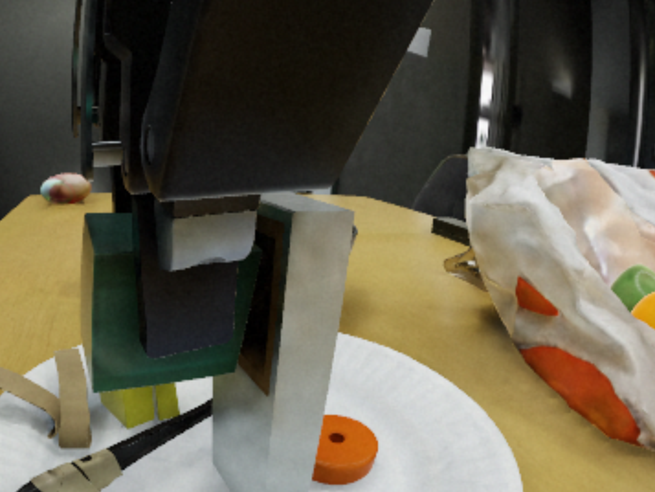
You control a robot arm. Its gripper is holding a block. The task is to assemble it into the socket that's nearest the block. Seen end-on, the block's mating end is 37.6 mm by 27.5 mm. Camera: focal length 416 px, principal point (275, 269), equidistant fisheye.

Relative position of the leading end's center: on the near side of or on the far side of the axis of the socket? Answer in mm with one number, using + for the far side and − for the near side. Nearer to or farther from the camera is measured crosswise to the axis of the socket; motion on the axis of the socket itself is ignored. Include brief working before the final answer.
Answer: Leading end at (229, 290), socket at (244, 294)
Gap along the axis ≈ 3.1 mm
Pushed straight in, it lands at (239, 289)
Its miss has a component of 4.7 px to the far side
Scale that way ≈ 1.51 px/mm
Offset = 4.7 / 1.51 = 3.1 mm
Final answer: 3.1

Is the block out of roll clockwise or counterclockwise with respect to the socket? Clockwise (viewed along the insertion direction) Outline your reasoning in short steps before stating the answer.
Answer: Across its leading end, its midline runs from (219, 344) to (242, 229)
Matched to the socket, that would run from (223, 349) to (237, 225)
So it's rolled about 10° clockwise
Final answer: clockwise

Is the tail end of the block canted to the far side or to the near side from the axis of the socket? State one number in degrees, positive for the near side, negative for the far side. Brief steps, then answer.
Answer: If it were straight, the block would be seen about 67° from end-on
It's seen about 64° from end-on
Its tail end leans 67 - 64 = 3° to the near side, so its leading end points to the far side
Final answer: 3

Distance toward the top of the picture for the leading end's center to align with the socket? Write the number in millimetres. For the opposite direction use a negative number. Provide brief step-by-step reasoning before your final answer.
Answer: Leading end at (229, 290), socket at (244, 294)
Gap along the axis ≈ 3.1 mm
Pushed straight in, it lands at (239, 289)
Its miss has a component of 5.1 px toward the top of the picture
Scale that way ≈ 3.58 px/mm
Offset = 5.1 / 3.58 = 1.4 mm
Final answer: -1.4
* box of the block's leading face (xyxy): [202, 211, 266, 372]
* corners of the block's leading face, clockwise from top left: (221, 211), (266, 250), (238, 372), (202, 319)
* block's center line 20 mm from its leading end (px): (161, 295)
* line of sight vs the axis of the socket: 65°
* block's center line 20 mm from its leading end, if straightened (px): (160, 298)
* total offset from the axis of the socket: 3.5 mm
